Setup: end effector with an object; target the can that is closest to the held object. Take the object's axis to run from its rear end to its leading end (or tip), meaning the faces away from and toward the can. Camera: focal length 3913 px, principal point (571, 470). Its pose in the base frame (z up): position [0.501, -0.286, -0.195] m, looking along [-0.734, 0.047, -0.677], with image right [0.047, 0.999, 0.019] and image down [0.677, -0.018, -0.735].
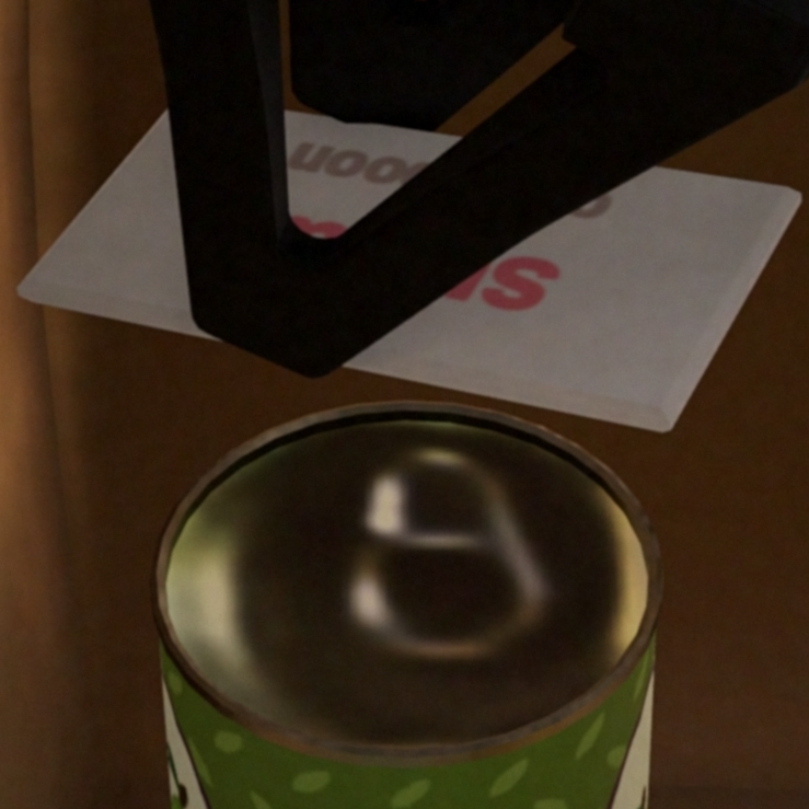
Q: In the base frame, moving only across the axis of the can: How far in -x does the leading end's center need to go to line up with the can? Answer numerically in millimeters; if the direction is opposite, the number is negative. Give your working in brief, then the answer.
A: Move right ≈ -0.5 mm, along [0.01, 1.00, 0.00]
Move away from the camera ≈ -0.1 mm, along [-1.00, 0.01, 0.00]
x: -0.5 × 0.01 + -0.1 × -1.0 = 0.1 mm
So: -0.1

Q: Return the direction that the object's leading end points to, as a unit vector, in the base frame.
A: [0.11, 0.11, -0.99]

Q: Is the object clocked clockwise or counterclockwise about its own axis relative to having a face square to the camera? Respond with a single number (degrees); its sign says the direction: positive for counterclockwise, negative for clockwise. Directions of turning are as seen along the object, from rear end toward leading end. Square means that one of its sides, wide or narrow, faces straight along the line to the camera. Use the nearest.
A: -30

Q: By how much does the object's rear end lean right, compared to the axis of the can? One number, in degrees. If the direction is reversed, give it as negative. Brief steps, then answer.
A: Leading end at (408, 264)
10 mm back along its center line: (396, 183)
If it were straight, that would be at (407, 188)
The difference has a component of 10.5 px left
At about 9.81 px/mm, that's 10.5 / 9.81 = 1.1 mm
Its rear end leans asin(1.1 / 10) = 6° that way, so its leading end points right
So: -6

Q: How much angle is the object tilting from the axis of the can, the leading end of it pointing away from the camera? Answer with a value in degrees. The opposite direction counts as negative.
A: -6

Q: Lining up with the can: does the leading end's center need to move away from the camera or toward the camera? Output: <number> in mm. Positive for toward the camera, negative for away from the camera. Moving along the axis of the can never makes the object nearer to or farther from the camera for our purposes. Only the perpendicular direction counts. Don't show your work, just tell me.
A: 0.1

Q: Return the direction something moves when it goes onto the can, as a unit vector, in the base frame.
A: [0.00, 0.00, -1.00]

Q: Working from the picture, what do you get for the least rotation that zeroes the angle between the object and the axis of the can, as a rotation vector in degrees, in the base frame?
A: [-6, 6, 0]
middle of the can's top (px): (407, 568)
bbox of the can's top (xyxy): [151, 398, 664, 755]
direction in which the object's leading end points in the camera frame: [0.09, 0.80, 0.59]
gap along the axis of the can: 43.8 mm
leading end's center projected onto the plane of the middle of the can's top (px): (411, 568)
